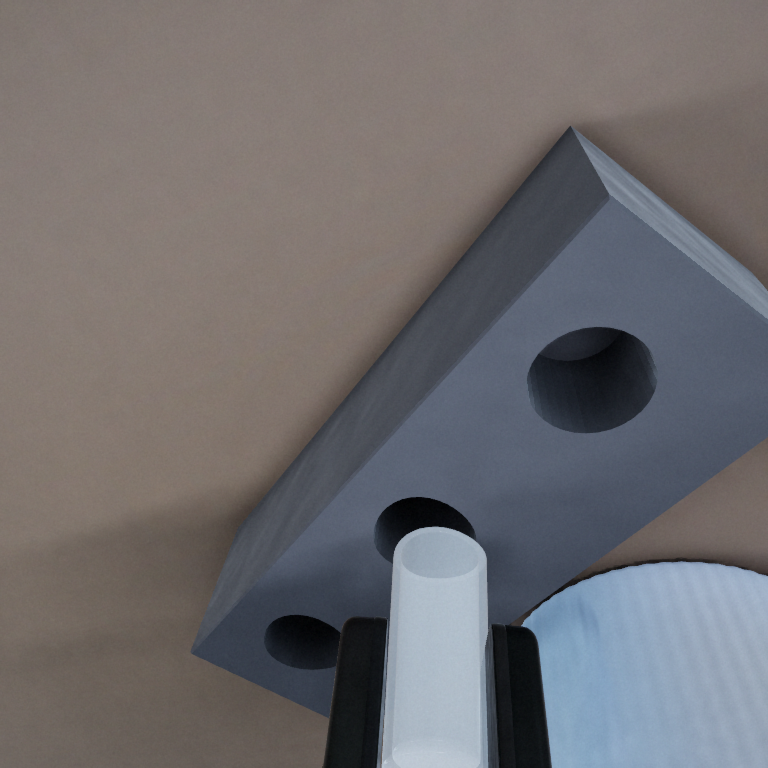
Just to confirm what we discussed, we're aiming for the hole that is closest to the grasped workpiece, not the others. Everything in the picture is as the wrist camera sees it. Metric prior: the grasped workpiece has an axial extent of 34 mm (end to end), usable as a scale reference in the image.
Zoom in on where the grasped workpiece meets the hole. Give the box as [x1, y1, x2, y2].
[230, 358, 640, 768]
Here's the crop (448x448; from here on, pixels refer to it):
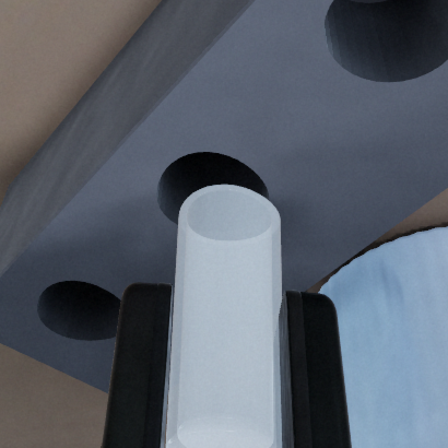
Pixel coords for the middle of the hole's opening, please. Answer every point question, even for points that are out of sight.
[211, 194]
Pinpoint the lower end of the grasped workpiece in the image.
[228, 216]
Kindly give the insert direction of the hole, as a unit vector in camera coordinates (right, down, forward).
[0.10, -0.55, 0.83]
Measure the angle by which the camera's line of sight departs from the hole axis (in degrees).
46
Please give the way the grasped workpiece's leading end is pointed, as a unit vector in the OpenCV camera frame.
[0.08, -0.64, 0.76]
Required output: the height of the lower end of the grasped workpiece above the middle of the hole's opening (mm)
2.0
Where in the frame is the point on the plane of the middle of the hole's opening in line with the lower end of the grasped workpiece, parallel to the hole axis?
[228, 206]
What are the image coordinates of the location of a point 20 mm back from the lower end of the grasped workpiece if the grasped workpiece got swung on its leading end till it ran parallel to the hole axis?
[223, 331]
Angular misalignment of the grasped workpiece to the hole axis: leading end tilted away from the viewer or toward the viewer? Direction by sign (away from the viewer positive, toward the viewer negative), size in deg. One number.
-7
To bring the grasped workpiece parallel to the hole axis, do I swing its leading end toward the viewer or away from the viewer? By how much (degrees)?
7° away
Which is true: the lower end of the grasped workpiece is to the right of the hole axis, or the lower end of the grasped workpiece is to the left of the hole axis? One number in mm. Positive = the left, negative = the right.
-2.8
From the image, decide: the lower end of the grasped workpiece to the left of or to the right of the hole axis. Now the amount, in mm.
2.8 mm right
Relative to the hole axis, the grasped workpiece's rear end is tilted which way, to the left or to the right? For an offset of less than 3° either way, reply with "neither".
neither
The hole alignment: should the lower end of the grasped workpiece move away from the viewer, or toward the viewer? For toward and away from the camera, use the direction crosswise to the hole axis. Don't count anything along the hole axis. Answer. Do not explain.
toward
